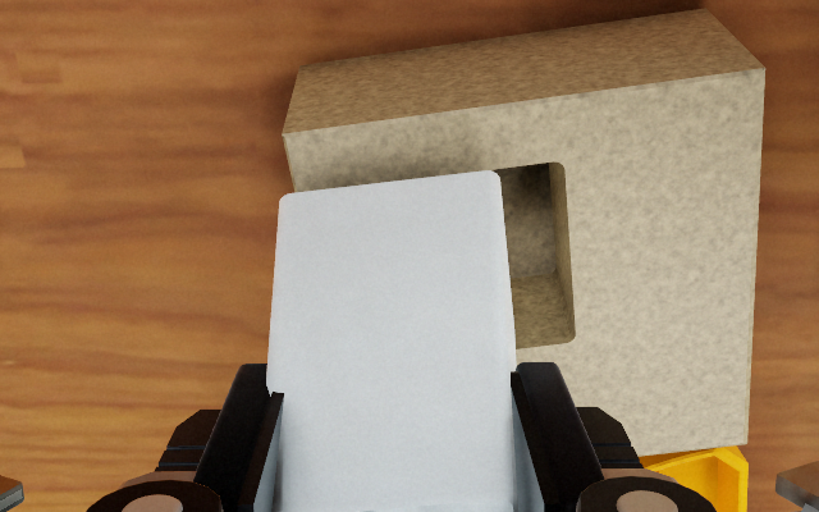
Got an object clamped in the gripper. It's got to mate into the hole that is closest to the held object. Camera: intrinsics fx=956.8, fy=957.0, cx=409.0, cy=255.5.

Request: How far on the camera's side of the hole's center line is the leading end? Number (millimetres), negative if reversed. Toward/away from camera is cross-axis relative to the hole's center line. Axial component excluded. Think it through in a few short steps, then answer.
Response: Leading end at (403, 265), hole at (465, 269)
Gap along the axis ≈ 6.7 mm
Pushed straight in, it lands at (402, 245)
Its miss has a component of 28.0 px nearer to the camera
Scale that way ≈ 4.9 px/mm
Offset = 28.0 / 4.9 = 5.7 mm
Answer: 5.7

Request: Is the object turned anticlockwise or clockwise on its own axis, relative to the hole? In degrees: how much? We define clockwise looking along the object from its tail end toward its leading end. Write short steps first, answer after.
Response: Across its leading end, its midline runs from (300, 276) to (507, 253)
Matched to the hole, that would run from (300, 276) to (507, 253)
So it's rolled about 0°
Answer: 0°

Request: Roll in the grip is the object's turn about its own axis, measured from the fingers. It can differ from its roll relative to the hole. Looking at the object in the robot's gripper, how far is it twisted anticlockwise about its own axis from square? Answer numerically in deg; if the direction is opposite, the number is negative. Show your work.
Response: Across its leading end, its midline runs from (300, 276) to (507, 253)
Square in the fingers, that would run from (298, 265) to (507, 264)
So it's rolled about 8° anticlockwise
Answer: 8

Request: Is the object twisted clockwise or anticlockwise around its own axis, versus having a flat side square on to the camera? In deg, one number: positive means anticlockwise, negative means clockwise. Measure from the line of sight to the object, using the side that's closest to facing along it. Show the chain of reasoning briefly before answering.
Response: Across its leading end, its midline runs from (300, 276) to (507, 253)
Square to the camera, that would run from (298, 264) to (507, 266)
So it's rolled about 9° anticlockwise
Answer: 9

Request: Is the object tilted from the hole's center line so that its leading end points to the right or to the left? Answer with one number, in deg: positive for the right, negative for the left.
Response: 1

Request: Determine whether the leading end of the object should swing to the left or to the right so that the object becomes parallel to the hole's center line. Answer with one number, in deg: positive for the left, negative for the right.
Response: 1

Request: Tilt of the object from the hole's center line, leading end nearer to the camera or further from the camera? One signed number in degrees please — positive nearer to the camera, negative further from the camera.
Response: 8
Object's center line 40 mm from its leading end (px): (401, 449)
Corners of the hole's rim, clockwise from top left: (343, 189), (564, 160), (576, 342), (377, 366)
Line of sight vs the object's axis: 39°
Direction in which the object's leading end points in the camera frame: [0.00, -0.62, 0.79]
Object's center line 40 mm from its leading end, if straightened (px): (404, 419)
